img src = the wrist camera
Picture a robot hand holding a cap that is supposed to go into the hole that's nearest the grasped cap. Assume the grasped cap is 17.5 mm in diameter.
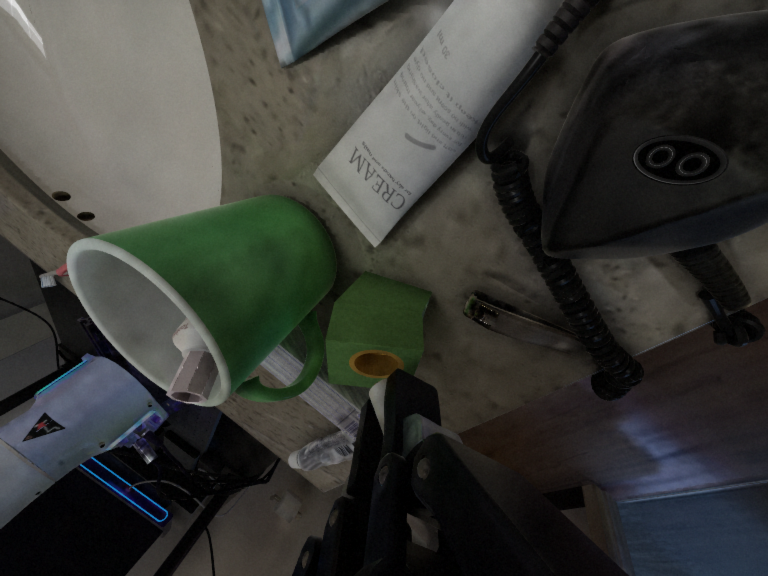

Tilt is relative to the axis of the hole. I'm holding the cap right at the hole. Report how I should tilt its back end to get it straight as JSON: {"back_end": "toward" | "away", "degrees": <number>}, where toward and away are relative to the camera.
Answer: {"back_end": "away", "degrees": 4}
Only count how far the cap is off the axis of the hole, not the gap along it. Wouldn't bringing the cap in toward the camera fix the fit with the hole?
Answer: Yes
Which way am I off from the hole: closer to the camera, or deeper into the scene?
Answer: Deeper into the scene.
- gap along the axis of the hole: 10 mm
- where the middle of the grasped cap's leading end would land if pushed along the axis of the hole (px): (388, 367)
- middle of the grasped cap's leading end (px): (387, 387)
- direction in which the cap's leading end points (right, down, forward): [-0.29, -0.64, 0.71]
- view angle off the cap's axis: 63 deg
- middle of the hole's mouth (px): (376, 365)
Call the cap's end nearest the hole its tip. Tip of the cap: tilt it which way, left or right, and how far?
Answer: 20° to the right
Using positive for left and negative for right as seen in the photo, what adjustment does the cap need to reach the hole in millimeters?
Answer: +6 mm
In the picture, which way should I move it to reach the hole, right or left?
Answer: left
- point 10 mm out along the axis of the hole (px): (374, 385)
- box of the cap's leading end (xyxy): [368, 376, 405, 398]
